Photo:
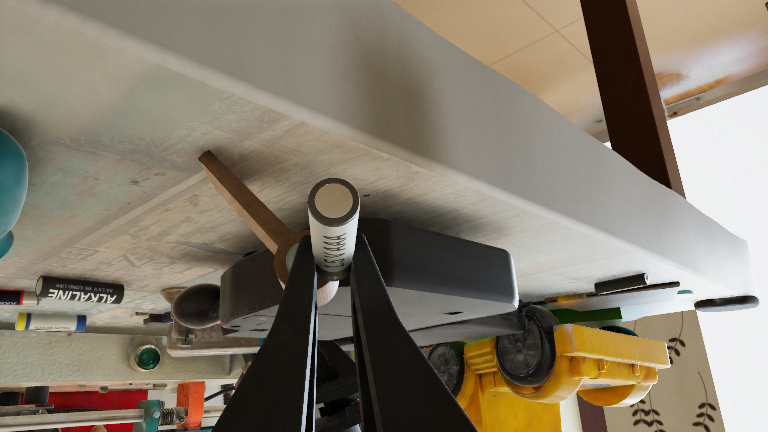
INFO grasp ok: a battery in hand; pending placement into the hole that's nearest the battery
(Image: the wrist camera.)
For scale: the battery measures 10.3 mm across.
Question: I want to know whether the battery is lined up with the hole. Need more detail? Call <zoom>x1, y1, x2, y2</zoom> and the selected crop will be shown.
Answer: <zoom>250, 180, 430, 360</zoom>
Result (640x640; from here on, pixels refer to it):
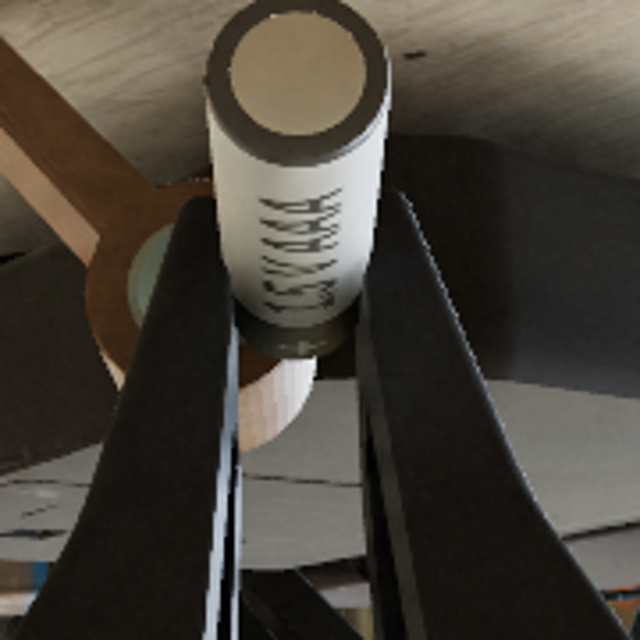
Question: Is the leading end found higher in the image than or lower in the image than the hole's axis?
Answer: Lower
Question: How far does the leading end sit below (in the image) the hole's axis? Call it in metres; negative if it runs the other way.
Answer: +0.010
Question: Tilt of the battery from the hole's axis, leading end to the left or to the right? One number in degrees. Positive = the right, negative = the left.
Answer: -1
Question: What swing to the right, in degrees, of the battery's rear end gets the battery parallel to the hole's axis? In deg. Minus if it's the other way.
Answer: -1
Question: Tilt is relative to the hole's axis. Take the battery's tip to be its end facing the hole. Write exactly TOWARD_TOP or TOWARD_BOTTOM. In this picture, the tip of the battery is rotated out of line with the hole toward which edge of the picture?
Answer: TOWARD_BOTTOM
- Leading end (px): [296, 302]
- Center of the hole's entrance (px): [200, 286]
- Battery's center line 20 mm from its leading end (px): [296, 215]
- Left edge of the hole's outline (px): [137, 285]
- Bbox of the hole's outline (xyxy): [137, 226, 262, 347]
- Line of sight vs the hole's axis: 15°
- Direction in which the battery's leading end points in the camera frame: [-0.09, 0.37, 0.93]
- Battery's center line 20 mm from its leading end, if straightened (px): [292, 229]
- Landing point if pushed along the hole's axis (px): [299, 391]
